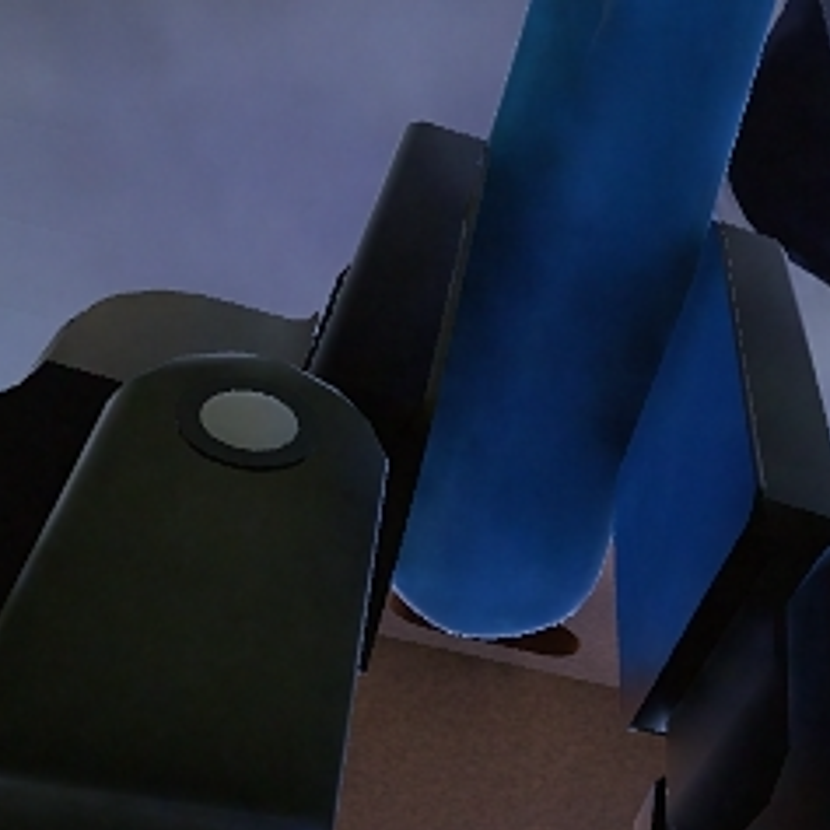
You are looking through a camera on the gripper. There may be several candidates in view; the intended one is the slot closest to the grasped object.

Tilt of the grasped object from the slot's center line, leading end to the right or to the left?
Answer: left
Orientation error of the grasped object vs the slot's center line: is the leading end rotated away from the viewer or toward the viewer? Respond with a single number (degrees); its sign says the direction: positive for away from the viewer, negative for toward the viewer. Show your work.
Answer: If it were straight, the grasped object would be seen about 63° from end-on
It's seen about 47° from end-on
Its rear end leans 63 - 47 = 16° toward the viewer, so its leading end points away from the viewer
Answer: +16
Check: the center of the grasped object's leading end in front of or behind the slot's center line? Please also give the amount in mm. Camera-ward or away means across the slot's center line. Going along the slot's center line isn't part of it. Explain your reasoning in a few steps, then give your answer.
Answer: Leading end at (462, 627), slot at (486, 622)
Gap along the axis ≈ 5.8 mm
Pushed straight in, it lands at (451, 671)
Its miss has a component of 55.8 px toward the viewer
Scale that way ≈ 3.97 px/mm
Offset = 55.8 / 3.97 = 14.1 mm
Answer: in front, 14.1 mm
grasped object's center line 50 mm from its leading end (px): (606, 152)
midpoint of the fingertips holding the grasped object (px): (566, 297)
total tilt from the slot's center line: 15°
